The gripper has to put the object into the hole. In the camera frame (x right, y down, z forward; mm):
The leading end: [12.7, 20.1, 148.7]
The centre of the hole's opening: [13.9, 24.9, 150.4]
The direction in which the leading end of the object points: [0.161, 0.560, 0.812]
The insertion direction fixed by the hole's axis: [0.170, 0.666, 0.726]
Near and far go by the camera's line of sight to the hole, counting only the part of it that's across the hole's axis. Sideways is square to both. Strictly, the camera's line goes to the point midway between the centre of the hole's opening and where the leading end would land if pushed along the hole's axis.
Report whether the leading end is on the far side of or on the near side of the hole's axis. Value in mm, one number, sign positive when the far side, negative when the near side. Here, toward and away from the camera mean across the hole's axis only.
2
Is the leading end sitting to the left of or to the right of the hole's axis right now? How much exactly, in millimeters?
0 mm
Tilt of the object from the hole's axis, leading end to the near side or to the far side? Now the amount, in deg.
Far side, 8°
